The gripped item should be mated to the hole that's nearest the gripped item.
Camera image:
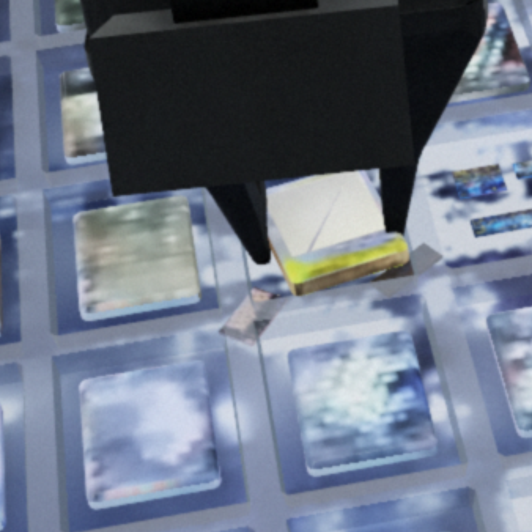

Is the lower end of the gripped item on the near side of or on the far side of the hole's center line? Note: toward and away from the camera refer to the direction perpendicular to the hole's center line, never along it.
near side

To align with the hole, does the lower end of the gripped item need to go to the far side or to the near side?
far side

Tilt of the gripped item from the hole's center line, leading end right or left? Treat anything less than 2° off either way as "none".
none

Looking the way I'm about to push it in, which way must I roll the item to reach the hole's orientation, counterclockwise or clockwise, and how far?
Clockwise, 11°.

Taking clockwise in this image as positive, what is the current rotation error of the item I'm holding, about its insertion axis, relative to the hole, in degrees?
-11°

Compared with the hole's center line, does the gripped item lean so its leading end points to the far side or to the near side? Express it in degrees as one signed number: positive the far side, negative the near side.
-3

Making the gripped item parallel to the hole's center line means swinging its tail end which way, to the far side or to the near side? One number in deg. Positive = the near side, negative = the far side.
3

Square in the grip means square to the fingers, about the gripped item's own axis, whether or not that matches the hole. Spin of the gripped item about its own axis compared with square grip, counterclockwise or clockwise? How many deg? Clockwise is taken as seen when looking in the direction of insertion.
17° counterclockwise

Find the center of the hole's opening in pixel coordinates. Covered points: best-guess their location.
(319, 214)

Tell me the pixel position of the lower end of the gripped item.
(329, 236)

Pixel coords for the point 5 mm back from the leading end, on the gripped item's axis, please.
(326, 219)

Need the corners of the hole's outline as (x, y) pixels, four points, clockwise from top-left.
(226, 159), (382, 133), (419, 274), (249, 303)

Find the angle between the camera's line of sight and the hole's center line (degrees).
46

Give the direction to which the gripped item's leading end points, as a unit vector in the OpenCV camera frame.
[0.09, 0.73, 0.68]

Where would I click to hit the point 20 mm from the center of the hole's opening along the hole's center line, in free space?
(310, 147)

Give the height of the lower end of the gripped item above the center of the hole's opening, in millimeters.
1.5

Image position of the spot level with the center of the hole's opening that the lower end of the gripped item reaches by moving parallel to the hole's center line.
(329, 241)
